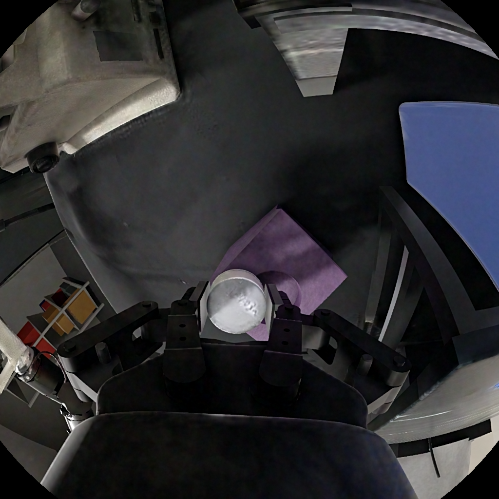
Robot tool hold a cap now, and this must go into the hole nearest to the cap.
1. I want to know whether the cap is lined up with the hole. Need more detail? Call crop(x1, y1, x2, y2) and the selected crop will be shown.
crop(160, 200, 350, 390)
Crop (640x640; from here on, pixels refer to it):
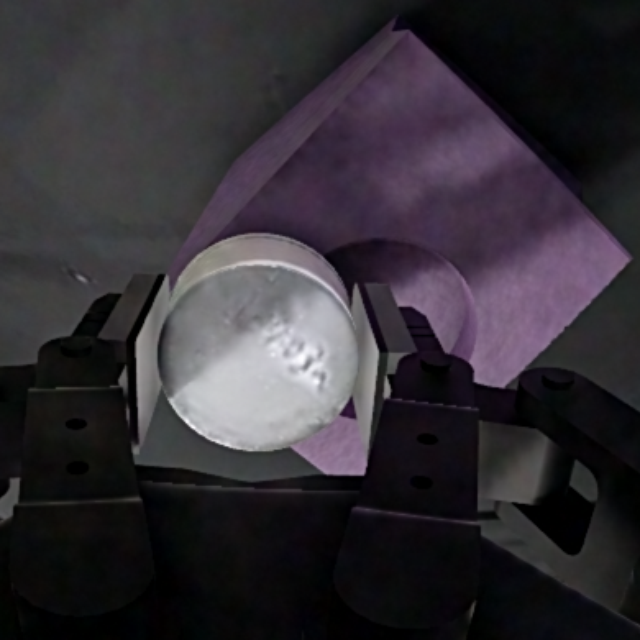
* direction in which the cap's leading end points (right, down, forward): [-0.05, -0.11, 0.99]
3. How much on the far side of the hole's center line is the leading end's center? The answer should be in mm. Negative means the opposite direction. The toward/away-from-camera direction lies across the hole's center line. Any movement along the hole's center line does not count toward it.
-4.9
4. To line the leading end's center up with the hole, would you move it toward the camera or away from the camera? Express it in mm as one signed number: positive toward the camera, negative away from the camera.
-4.9
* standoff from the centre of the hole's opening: 3.6 mm
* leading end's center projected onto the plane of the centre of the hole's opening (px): [260, 317]
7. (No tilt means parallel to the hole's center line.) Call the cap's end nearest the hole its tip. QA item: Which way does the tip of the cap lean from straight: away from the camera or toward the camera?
The tip leans 3° away from the camera.
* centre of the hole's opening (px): [379, 334]
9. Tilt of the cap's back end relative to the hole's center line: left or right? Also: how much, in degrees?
right, 4°
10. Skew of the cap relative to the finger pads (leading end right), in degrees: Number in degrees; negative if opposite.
-1
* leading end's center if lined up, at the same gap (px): [380, 340]
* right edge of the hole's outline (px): [477, 328]
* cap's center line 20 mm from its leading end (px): [259, 356]
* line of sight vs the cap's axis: 19°
